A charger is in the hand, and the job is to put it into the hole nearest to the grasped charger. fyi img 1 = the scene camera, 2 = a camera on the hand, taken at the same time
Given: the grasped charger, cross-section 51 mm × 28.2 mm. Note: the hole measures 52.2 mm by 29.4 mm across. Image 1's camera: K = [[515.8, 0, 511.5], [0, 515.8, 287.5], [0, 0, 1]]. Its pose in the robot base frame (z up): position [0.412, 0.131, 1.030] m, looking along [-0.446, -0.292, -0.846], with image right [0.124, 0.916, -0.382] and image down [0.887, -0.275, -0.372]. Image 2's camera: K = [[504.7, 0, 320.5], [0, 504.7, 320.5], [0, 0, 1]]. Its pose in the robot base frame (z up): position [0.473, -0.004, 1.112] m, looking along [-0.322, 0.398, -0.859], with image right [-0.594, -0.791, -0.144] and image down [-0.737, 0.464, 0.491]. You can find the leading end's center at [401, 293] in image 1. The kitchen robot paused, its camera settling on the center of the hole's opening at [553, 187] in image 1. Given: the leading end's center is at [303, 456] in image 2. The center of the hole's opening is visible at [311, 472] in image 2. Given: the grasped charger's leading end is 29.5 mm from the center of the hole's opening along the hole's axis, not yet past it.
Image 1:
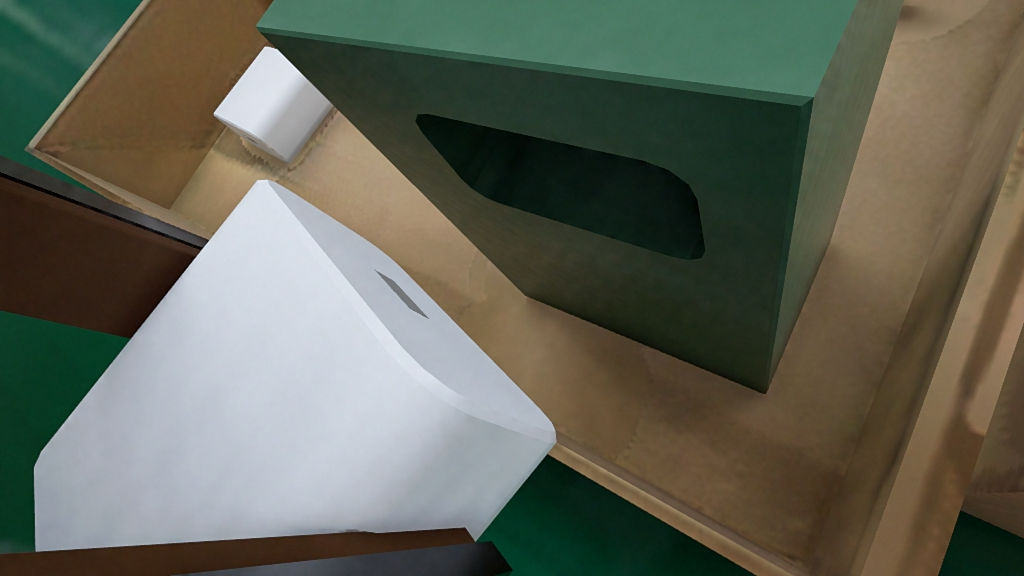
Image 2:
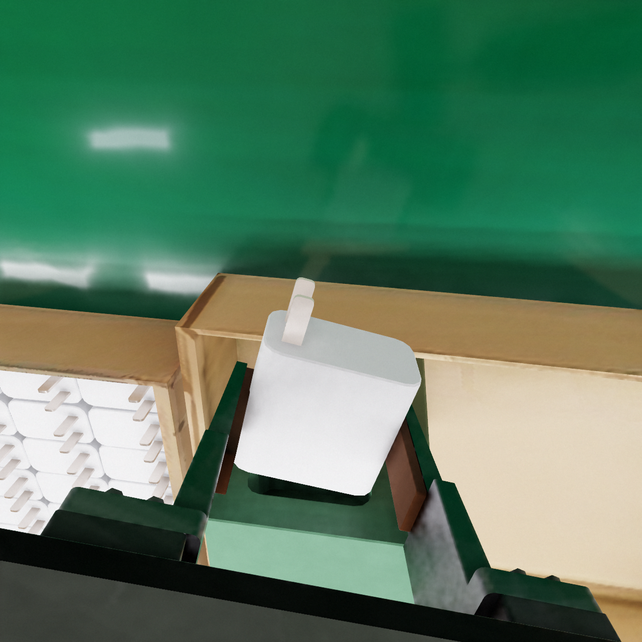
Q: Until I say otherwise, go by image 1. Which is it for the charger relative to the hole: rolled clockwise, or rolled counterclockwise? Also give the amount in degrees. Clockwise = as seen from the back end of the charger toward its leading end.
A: counterclockwise, 7°
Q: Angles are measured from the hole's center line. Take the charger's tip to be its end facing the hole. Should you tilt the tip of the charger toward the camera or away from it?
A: away
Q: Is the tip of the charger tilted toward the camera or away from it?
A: toward
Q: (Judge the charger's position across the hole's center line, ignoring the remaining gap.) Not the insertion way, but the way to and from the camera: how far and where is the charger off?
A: 16 mm too close to the camera
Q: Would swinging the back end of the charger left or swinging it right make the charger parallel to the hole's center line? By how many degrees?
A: right, 10°
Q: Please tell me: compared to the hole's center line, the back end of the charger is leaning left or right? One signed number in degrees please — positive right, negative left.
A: -10
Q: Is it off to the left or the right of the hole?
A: left
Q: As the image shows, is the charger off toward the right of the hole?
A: No
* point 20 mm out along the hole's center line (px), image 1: [498, 287]
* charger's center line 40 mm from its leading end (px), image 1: [209, 531]
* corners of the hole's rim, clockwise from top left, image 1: [401, 107], [693, 171], [708, 268], [475, 196]
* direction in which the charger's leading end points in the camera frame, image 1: [0.63, -0.78, -0.01]
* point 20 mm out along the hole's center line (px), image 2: [312, 437]
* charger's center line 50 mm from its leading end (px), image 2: [344, 344]
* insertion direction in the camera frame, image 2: [-0.02, 0.87, 0.50]
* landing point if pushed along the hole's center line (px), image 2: [303, 511]
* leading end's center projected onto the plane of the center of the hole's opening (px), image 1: [507, 109]
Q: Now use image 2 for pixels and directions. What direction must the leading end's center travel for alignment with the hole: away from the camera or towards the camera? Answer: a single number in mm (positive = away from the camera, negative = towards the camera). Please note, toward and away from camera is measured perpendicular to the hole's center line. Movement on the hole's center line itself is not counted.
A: 20
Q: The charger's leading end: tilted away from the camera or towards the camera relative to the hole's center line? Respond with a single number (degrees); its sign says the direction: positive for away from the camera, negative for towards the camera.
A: -1
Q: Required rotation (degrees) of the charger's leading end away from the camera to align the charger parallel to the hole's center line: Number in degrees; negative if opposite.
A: 1
